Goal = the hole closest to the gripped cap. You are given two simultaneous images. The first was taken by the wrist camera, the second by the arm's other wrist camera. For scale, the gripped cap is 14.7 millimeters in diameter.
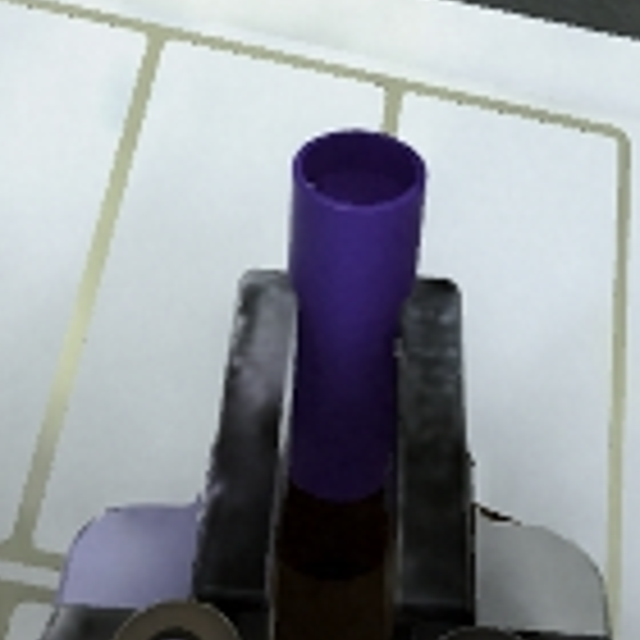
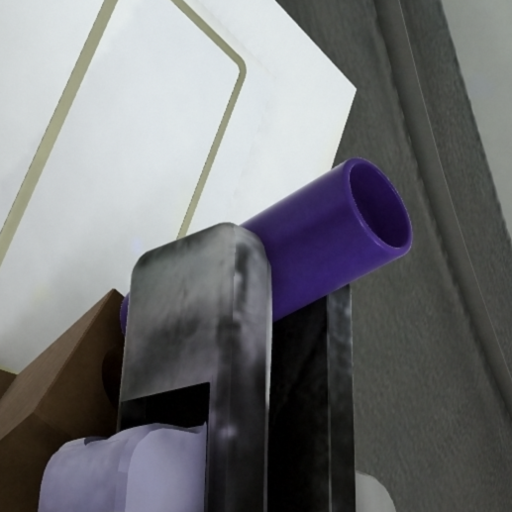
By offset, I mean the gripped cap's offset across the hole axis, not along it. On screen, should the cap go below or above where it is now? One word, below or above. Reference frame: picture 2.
below
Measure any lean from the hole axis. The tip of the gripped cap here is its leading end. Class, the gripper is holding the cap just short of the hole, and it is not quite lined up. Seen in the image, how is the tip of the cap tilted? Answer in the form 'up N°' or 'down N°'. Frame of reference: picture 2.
up 8°
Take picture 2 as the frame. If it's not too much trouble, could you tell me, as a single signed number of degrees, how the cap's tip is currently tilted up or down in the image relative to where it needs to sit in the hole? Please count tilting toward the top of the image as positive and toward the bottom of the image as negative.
+8°
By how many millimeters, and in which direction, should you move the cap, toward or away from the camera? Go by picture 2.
5.7 mm toward the camera
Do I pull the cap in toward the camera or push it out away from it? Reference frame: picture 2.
Pull it in toward the camera, 5.7 mm.
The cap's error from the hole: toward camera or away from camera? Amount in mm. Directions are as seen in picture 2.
Away from camera, 5.7 mm.
